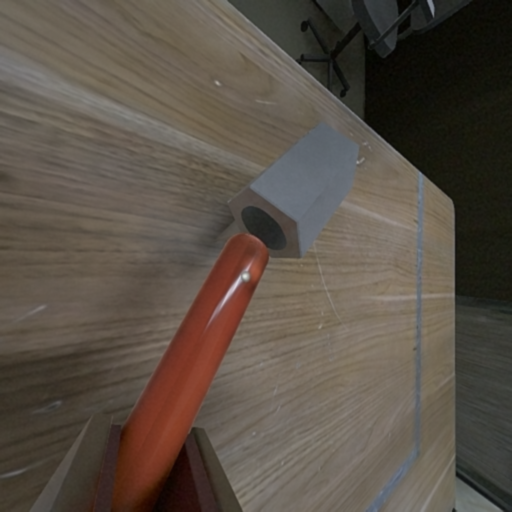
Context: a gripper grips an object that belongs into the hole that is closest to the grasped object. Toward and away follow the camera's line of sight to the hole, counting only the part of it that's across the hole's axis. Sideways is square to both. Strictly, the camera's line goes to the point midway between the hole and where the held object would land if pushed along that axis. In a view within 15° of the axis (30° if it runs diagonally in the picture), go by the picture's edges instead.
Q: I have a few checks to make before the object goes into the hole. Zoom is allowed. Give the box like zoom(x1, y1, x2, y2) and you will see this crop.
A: zoom(100, 120, 330, 350)
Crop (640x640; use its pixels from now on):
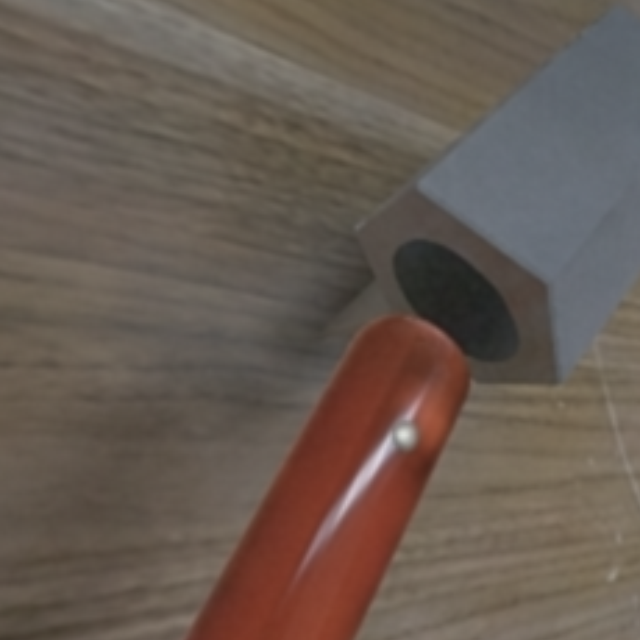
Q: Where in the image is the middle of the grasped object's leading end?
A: [429, 331]
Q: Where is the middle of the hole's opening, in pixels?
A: [453, 306]
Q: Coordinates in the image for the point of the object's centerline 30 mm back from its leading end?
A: [303, 580]
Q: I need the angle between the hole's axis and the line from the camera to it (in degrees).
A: 60°
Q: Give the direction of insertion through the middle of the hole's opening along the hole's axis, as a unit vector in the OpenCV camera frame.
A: [0.60, -0.71, 0.37]
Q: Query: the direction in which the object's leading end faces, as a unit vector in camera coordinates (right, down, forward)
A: [0.40, -0.83, 0.38]
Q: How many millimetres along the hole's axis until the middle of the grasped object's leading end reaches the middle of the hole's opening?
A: 6 mm
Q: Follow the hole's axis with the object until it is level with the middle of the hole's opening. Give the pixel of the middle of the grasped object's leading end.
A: [459, 298]
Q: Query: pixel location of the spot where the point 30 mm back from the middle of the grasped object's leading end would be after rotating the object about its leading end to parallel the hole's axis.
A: [241, 539]
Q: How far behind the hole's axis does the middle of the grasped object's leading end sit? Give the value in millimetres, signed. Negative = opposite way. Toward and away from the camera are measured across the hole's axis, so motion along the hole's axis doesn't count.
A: -2
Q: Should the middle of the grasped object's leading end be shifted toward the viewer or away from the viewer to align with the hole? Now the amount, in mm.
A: away, 2 mm
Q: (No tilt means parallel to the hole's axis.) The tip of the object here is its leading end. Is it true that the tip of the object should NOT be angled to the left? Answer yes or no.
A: yes
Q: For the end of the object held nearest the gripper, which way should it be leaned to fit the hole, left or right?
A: left
